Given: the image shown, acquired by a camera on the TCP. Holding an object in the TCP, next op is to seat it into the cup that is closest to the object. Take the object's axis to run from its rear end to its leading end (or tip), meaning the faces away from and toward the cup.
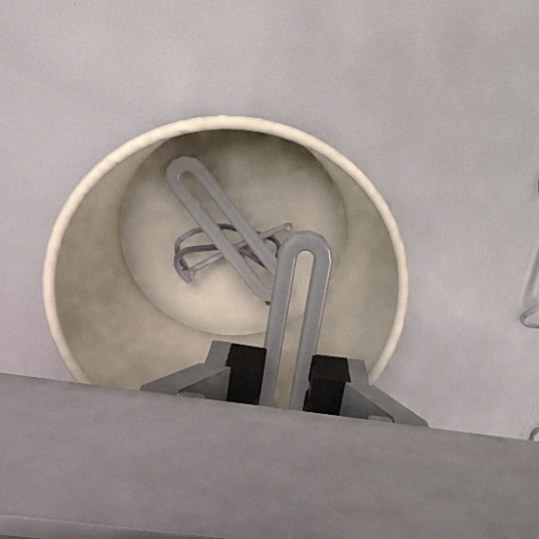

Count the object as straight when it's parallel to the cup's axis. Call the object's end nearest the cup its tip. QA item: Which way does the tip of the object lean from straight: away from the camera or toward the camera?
The tip leans 2° away from the camera.
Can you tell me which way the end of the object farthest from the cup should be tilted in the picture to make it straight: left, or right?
Right
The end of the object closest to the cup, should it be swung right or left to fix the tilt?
It should be swung left.
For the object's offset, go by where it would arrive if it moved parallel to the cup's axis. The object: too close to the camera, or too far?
Too far
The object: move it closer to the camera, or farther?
Closer
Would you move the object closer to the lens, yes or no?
Yes
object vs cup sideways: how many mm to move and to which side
14.5 mm, left
